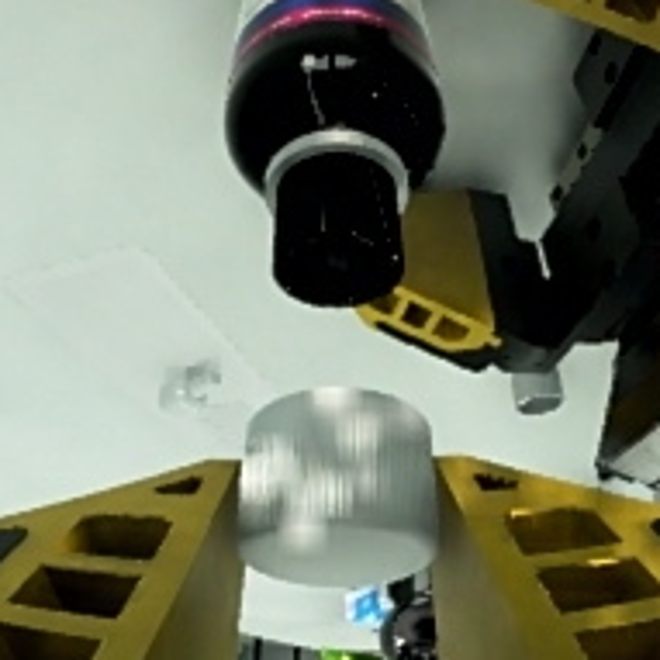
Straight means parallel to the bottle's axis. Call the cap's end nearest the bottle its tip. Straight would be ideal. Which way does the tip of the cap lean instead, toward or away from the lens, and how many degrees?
Away from the lens, 8°
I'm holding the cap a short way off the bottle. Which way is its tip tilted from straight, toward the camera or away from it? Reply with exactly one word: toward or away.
away
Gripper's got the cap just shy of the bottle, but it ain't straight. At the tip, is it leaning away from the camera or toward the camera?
Away
